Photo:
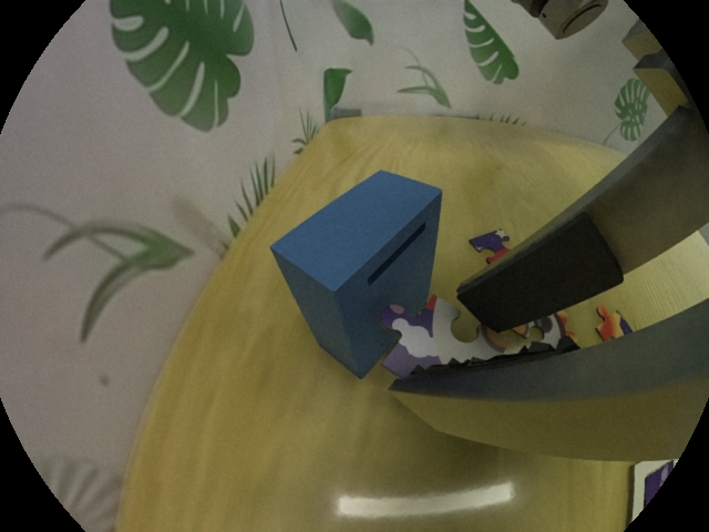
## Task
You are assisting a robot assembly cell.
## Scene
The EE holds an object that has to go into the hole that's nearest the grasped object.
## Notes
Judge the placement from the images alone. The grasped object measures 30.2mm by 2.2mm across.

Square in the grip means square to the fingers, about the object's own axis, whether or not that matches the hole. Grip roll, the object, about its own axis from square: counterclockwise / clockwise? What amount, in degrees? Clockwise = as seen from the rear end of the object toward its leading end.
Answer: 0.1 degrees clockwise

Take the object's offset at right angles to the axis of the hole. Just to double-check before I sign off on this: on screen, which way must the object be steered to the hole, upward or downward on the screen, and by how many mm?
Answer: Upward, 19.4 mm

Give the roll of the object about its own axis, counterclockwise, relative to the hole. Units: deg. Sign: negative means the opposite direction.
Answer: -1.9

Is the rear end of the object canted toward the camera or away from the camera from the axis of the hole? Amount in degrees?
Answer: 4.8 degrees away
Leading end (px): (382, 311)
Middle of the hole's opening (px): (400, 251)
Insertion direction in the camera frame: [-0.74, -0.43, 0.52]
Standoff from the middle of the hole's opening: 3.2 mm
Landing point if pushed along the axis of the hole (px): (374, 306)
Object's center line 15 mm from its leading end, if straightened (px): (420, 335)
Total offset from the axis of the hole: 19.8 mm
